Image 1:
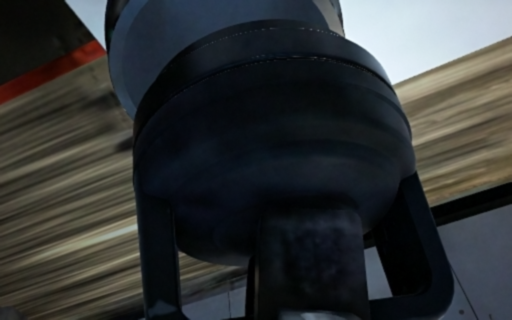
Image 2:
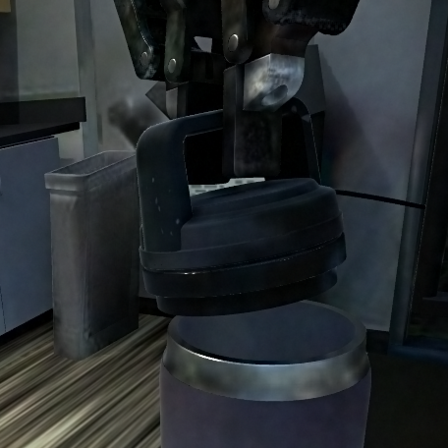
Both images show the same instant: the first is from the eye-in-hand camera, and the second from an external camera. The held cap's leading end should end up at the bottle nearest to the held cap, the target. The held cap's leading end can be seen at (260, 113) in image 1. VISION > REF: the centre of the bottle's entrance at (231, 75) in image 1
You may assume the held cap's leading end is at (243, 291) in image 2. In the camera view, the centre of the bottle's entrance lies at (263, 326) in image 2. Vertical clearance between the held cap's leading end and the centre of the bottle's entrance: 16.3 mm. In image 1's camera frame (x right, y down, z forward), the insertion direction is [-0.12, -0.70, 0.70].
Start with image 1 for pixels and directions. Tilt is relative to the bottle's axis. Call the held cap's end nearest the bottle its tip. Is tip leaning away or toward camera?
toward
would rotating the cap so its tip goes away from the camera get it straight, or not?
yes
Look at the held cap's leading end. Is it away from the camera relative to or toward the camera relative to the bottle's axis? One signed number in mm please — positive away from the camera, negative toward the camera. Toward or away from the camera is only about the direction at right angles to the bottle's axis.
4.7
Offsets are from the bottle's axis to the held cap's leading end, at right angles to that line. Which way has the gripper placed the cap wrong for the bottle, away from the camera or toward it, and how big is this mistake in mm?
Away from the camera, 4.7 mm.
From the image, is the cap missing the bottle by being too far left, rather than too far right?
No
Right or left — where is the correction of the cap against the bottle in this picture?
Left
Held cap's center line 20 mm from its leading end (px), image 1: (272, 165)
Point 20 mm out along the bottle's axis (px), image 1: (236, 113)
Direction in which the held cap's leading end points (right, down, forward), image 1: [-0.15, -0.81, 0.57]
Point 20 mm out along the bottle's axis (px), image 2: (265, 279)
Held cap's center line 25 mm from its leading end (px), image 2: (235, 229)
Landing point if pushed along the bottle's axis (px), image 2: (242, 328)
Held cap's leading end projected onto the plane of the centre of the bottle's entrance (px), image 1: (254, 83)
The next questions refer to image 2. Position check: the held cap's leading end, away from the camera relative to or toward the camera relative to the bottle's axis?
Toward
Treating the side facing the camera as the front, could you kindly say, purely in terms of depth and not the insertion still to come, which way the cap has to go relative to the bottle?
Toward the back
